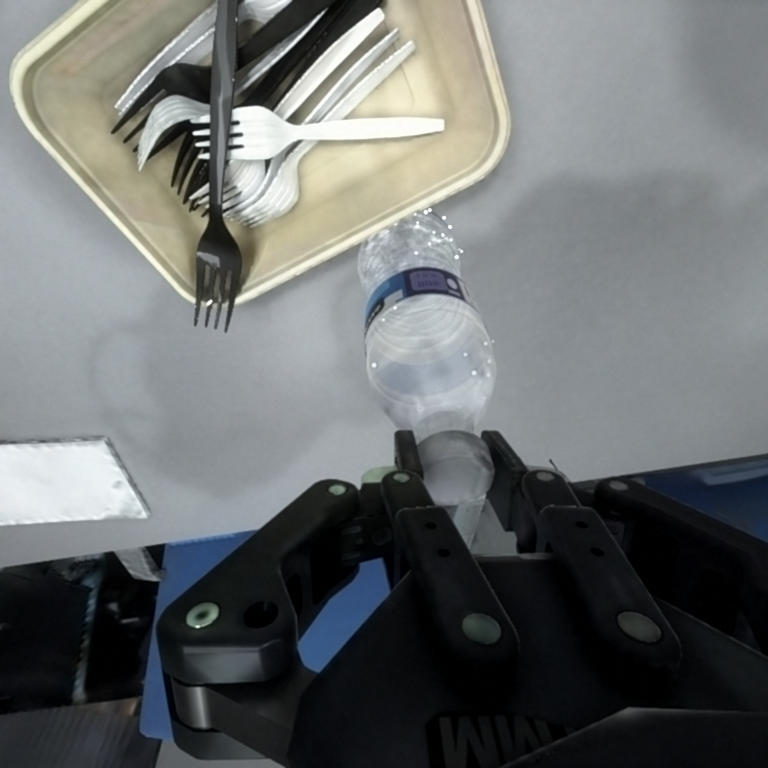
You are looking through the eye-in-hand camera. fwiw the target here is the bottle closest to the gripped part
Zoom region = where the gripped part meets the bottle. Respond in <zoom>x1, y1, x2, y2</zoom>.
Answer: <zoom>380, 390, 510, 520</zoom>
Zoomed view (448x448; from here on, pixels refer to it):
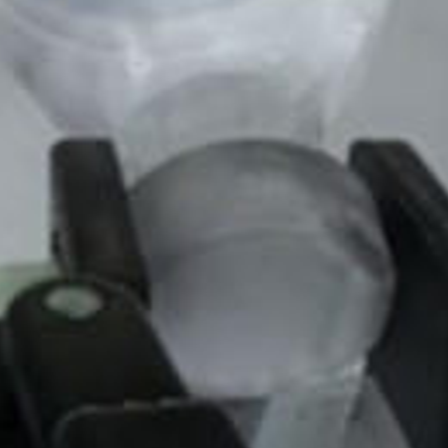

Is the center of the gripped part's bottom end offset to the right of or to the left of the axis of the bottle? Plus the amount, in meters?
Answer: 0.000 m

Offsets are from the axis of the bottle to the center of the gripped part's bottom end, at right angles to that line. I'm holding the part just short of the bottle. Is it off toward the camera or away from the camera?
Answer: It's off toward the camera.

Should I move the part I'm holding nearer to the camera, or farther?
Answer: I should move it farther.
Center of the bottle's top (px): (233, 204)
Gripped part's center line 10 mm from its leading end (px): (252, 302)
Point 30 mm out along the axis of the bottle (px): (283, 438)
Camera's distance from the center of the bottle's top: 17.1 cm
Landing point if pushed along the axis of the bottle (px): (230, 193)
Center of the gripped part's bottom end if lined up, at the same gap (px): (241, 239)
